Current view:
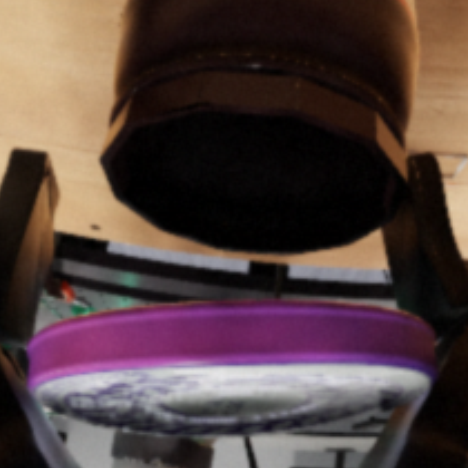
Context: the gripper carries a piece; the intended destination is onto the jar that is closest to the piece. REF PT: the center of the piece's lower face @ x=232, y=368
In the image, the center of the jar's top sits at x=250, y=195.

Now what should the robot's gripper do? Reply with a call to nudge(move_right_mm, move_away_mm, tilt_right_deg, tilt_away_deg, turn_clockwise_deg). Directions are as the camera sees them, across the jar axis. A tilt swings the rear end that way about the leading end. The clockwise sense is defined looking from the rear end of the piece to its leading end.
nudge(-0.6, 0.5, -9, 3, 0)
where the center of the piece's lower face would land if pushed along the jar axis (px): x=253, y=195
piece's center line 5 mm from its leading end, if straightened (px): x=229, y=395
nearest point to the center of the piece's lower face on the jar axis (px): x=228, y=368
